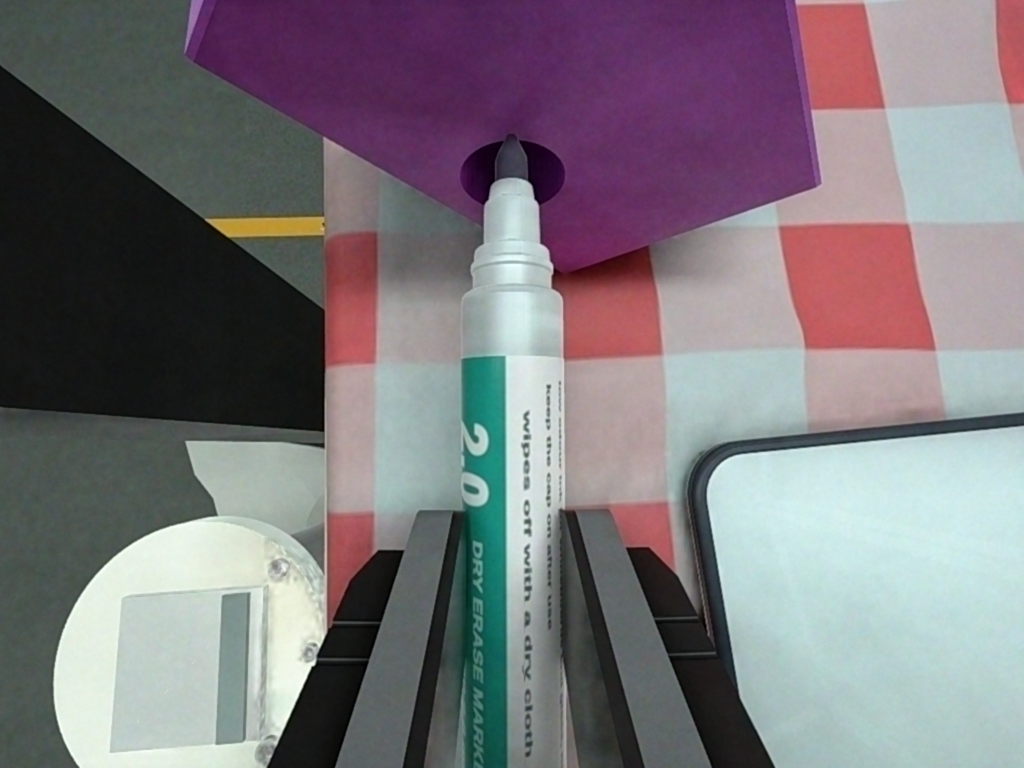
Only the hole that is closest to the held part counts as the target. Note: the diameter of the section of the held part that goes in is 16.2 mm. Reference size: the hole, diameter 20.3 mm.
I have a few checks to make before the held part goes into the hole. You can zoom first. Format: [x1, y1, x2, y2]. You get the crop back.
[250, 0, 830, 580]
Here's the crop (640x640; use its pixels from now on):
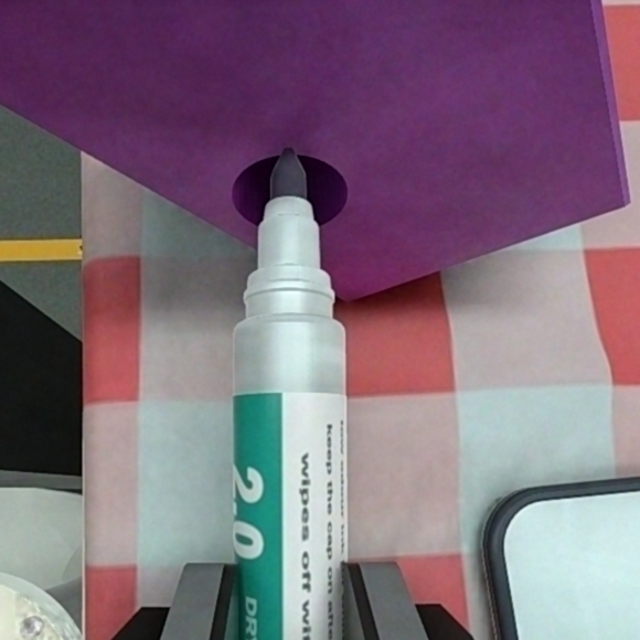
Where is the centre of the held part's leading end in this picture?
(288, 149)
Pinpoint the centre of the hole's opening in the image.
(289, 198)
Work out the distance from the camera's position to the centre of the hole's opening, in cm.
8.6 cm
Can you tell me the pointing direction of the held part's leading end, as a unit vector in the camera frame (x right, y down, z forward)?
[0.00, -1.00, 0.01]
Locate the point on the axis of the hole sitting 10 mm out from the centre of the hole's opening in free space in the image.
(290, 251)
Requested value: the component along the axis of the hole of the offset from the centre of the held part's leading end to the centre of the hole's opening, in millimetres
1.5
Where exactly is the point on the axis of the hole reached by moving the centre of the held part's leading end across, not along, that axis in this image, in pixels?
(289, 206)
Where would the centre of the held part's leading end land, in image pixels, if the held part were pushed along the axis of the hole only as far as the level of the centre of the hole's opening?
(288, 140)
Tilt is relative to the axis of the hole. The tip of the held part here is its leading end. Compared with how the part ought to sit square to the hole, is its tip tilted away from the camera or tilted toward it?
Toward it
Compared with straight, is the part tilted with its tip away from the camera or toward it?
It's tilted with its tip toward the camera.
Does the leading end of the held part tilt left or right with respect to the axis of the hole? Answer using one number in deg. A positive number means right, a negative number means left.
0.5
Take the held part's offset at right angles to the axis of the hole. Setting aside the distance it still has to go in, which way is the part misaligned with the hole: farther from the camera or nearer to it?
Nearer
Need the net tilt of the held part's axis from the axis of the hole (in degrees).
8.3
